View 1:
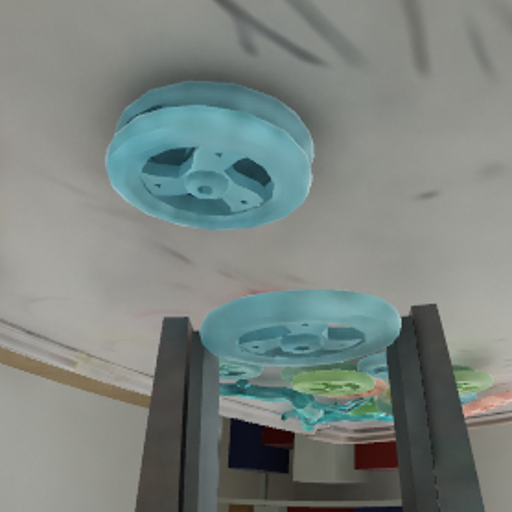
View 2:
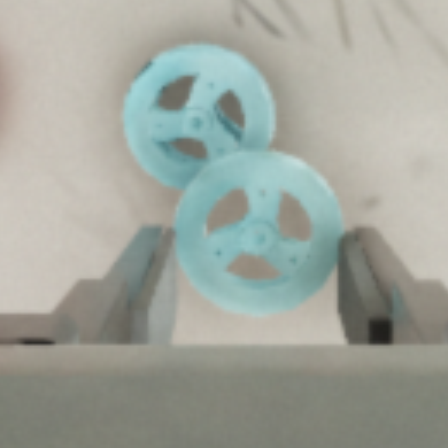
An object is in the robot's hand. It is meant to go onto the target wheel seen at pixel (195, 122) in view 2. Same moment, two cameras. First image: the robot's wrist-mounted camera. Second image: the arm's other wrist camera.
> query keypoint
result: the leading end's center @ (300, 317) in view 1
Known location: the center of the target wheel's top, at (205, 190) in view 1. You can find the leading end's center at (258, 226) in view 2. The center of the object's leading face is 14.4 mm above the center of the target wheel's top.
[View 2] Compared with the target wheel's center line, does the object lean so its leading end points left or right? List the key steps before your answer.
Leading end at (258, 226)
10 mm back along its center line: (258, 252)
If it were straight, that would be at (254, 252)
The difference has a component of 3.8 px right
At about 5.85 px/mm, that's 3.8 / 5.85 = 0.6 mm
Its tail end leans asin(0.6 / 10) = 3° that way, so its leading end points left
Answer: Left
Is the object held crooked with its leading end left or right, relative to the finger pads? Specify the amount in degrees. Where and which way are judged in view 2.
Hard to tell from this view: somewhere between 4° left and 26° right. I'd look again from closer, or from another side.
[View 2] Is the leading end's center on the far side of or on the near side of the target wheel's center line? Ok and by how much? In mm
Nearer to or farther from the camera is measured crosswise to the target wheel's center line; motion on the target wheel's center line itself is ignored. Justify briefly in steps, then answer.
View 2: leading end at (258, 226), target wheel at (195, 122)
View 1: leading end at (300, 317), target wheel at (205, 190)
Let g be the gap along the axis, d the offset away from view 2's camera, and s the offset to the right in view 2
s ≈ 16.9 mm
In view 2 it looks 12.2 mm out along the axis: 0.34 g + 0.93 d - 0.14 s = 12.2
In view 1 it looks 18.0 mm out along the axis: 0.87 g + 0.49 d + 0.02 s = 18.0
Solving: g = 14.5 mm, d = 10.4 mm
Answer: 10.4 mm to the far side
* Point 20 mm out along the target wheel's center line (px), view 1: (192, 321)
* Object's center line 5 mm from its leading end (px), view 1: (301, 348)
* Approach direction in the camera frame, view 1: [0.04, -0.83, 0.56]
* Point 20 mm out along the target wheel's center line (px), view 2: (179, 158)
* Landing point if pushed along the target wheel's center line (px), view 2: (263, 195)
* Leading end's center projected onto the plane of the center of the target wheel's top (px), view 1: (301, 234)
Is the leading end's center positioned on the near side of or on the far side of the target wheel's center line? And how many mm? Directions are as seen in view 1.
12.8 mm to the far side
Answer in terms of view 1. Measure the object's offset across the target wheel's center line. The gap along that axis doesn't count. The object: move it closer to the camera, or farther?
Closer
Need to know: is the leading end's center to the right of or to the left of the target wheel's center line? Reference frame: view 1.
Right
